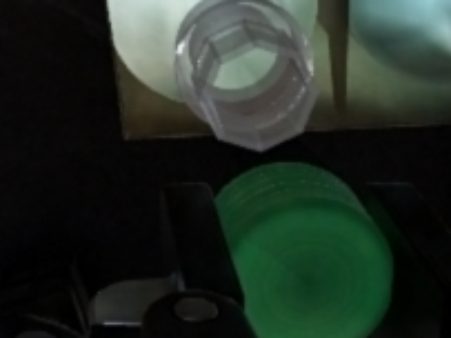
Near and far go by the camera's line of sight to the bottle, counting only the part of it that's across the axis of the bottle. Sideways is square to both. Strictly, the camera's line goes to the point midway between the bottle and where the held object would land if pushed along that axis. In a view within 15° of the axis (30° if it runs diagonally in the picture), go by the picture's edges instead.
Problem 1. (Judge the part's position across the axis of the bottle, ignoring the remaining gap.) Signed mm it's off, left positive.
6 mm

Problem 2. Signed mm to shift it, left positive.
-6 mm

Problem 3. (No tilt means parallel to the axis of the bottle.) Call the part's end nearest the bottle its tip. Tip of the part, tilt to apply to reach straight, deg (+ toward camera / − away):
3°

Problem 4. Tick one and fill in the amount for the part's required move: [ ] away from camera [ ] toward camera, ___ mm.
Toward camera, 13 mm

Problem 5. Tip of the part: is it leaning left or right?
Left.
